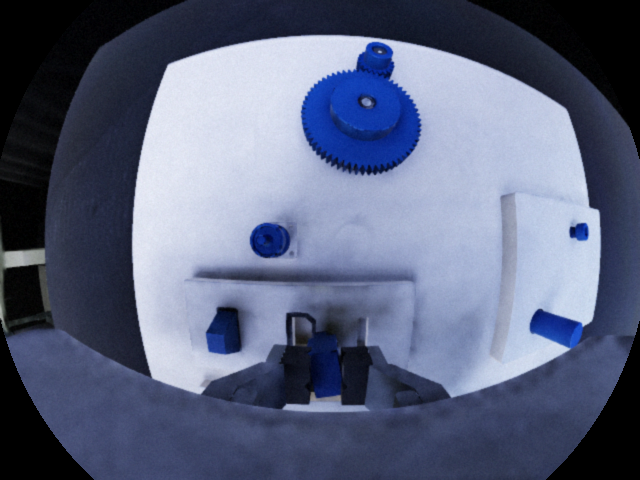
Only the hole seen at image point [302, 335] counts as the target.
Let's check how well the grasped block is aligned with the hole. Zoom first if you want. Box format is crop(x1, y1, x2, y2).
crop(270, 300, 380, 410)
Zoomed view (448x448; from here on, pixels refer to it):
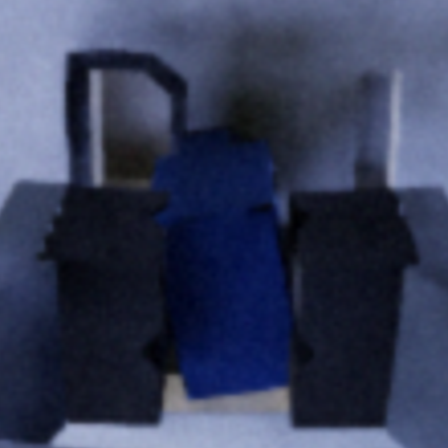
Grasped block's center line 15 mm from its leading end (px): [229, 255]
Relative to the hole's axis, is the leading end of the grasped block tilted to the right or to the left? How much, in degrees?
0.6° right
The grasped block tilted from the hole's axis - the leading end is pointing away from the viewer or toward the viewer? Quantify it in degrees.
1.3° away
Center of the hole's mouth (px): [130, 144]
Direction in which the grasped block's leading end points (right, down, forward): [0.03, 0.03, 1.00]
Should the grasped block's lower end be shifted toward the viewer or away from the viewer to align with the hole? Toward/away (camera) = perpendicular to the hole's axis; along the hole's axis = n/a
Toward
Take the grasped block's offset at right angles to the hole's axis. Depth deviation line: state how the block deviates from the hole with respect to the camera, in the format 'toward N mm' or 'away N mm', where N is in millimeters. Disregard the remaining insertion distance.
away 4 mm
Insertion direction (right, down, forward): [0.02, 0.01, 1.00]
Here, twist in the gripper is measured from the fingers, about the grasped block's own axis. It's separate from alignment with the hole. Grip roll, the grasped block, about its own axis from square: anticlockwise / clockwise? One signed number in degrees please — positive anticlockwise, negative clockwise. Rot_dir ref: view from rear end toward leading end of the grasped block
+11.0
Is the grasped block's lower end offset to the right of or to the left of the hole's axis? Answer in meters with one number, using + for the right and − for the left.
+0.012
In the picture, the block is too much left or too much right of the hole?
Too much right
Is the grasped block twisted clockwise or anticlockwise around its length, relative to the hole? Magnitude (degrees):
10.5° anticlockwise
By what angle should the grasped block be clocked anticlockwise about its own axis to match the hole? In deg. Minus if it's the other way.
-10.5
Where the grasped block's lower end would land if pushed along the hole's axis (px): [229, 186]
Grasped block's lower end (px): [229, 193]
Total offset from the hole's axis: 0.013 m
